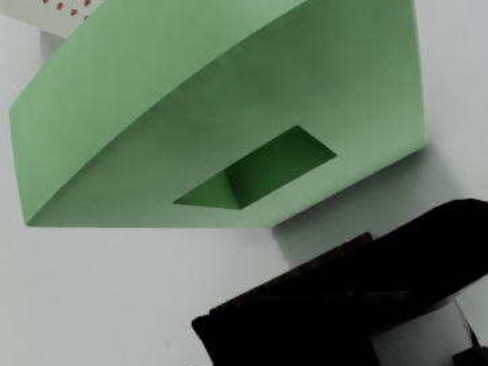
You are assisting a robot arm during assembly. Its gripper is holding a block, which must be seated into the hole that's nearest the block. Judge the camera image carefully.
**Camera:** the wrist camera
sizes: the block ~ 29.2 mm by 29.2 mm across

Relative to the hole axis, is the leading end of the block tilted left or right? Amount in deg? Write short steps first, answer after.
Leading end at [304, 268]
10 mm back along its center line: [328, 315]
If it were straight, that would be at [327, 316]
The difference has a component of 1.1 px right
At about 5.36 px/mm, that's 1.1 / 5.36 = 0.2 mm
Its rear end leans asin(0.2 / 10) = 1° that way, so its leading end points left
So: Left, 1°
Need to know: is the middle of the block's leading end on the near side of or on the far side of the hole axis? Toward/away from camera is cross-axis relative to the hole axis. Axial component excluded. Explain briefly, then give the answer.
Leading end at [304, 268], hole at [262, 176]
Gap along the axis ≈ 22.5 mm
Pushed straight in, it lands at [257, 163]
Its miss has a component of 13.4 px to the near side
Scale that way ≈ 1.53 px/mm
Offset = 13.4 / 1.53 = 8.8 mm
So: Near side
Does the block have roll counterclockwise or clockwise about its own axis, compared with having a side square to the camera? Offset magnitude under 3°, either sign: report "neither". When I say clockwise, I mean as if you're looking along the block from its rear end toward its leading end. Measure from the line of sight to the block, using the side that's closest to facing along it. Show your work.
Across its leading end, its midline runs from [241, 299] to [374, 232]
Square to the camera, that would run from [235, 300] to [373, 234]
So it's rolled about 14° counterclockwise
So: Counterclockwise
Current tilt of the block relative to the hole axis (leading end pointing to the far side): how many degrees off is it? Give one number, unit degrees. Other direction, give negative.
0
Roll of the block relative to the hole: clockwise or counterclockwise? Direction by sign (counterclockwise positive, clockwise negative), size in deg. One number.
-5
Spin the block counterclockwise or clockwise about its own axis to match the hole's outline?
Counterclockwise
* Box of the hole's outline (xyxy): [171, 124, 338, 210]
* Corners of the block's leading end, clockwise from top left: [205, 311], [368, 229], [379, 234], [266, 290]
